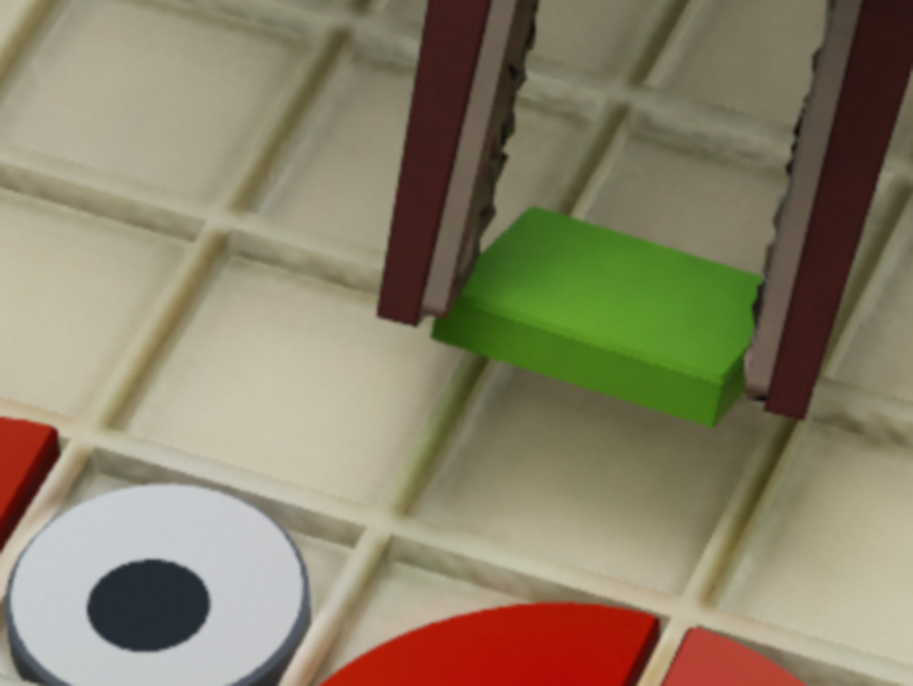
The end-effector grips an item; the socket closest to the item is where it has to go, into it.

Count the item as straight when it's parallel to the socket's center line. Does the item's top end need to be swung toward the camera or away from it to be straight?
The top end needs to be swung toward the camera.
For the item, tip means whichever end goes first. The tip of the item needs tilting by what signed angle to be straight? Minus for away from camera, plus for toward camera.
-24°
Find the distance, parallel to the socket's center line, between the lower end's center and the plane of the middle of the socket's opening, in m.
0.0089 m
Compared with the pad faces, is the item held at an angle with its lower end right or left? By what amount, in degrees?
0 degrees
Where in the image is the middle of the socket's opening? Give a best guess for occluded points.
(597, 450)
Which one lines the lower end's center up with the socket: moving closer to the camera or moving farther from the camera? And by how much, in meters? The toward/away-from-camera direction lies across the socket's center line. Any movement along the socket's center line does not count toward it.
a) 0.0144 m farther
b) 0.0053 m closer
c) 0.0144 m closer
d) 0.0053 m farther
b
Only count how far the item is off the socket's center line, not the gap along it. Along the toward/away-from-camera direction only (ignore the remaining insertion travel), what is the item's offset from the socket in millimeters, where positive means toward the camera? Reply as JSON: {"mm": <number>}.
{"mm": -5.3}
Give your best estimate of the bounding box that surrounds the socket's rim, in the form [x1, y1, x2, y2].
[400, 308, 790, 598]
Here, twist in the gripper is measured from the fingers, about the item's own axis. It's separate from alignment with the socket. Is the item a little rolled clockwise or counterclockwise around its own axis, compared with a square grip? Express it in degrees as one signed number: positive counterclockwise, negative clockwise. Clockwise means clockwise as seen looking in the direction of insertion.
-10
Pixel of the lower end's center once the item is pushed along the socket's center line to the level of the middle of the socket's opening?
(613, 406)
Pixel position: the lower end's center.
(613, 336)
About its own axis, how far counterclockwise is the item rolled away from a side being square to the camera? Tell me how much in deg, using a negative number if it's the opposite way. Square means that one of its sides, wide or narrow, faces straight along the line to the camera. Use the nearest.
-12
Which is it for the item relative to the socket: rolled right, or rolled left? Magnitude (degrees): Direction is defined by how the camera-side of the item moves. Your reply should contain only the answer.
right, 2 degrees
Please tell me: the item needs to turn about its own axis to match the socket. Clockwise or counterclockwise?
clockwise
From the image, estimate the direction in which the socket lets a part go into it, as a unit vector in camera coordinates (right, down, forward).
[-0.02, 0.67, 0.75]
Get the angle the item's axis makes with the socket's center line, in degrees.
27 degrees
